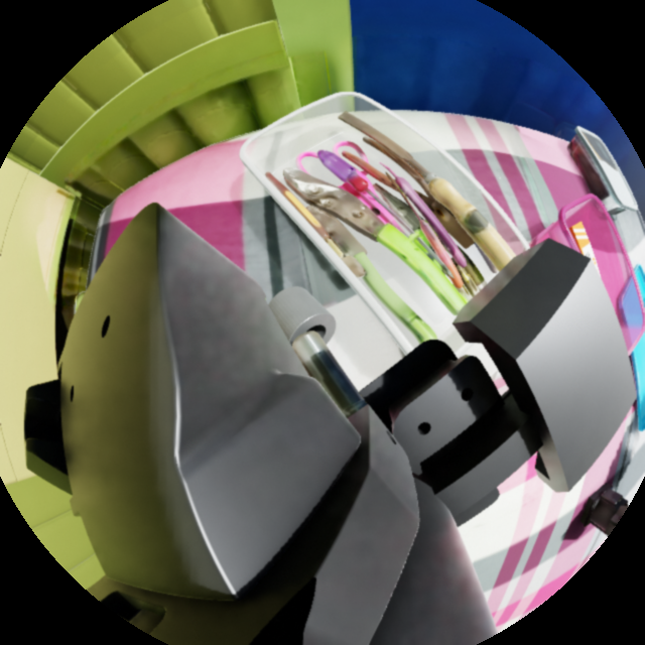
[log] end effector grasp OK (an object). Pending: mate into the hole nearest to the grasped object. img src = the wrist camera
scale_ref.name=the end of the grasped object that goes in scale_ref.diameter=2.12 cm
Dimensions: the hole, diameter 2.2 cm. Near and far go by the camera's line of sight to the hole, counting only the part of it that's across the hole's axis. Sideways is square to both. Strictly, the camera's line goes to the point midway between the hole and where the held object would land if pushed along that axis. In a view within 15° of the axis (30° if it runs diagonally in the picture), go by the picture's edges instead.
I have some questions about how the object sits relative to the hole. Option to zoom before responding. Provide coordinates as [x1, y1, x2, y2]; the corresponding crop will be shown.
[240, 280, 390, 430]
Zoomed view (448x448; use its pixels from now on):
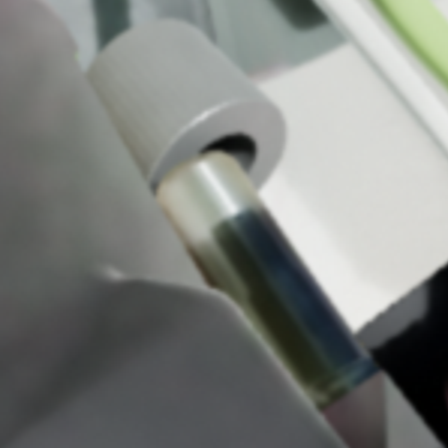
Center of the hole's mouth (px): (219, 169)
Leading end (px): (194, 179)
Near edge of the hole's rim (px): (202, 149)
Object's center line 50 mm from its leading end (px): (309, 360)
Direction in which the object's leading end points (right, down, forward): [-0.50, -0.71, 0.50]
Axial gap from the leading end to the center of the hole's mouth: 3 mm
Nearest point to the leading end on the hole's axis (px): (226, 177)
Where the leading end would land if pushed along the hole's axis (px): (187, 171)
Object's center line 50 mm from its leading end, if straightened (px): (329, 337)
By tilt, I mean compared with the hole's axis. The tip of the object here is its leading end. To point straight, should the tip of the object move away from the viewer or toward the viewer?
away
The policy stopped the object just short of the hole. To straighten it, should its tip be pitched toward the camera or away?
Its tip should be pitched away from the camera.
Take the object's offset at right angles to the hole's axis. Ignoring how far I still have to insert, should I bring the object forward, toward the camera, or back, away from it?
I should bring it back.
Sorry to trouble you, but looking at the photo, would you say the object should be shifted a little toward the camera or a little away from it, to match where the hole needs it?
away
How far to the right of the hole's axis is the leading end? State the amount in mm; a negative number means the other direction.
-6
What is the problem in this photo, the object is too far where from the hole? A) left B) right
A
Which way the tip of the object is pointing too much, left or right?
It points too much to the right.
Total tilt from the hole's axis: 9 degrees
